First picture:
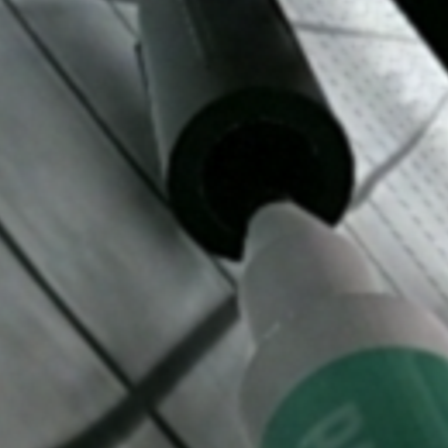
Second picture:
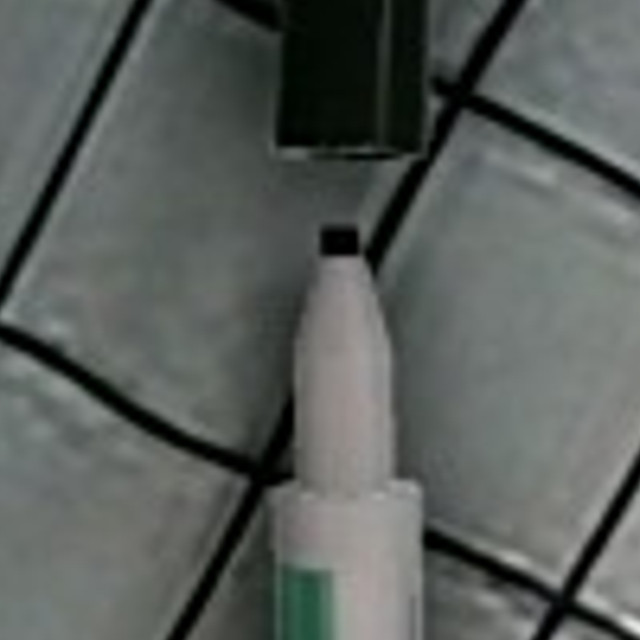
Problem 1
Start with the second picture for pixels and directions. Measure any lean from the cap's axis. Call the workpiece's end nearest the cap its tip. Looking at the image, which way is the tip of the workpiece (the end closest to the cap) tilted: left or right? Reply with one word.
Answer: left

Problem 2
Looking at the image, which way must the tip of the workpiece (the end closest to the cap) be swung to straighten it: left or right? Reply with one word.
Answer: right

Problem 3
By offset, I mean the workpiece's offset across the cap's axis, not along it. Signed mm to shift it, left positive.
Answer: -0.8 mm

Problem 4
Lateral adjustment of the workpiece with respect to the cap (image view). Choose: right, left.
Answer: Right

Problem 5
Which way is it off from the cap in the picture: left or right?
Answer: Left
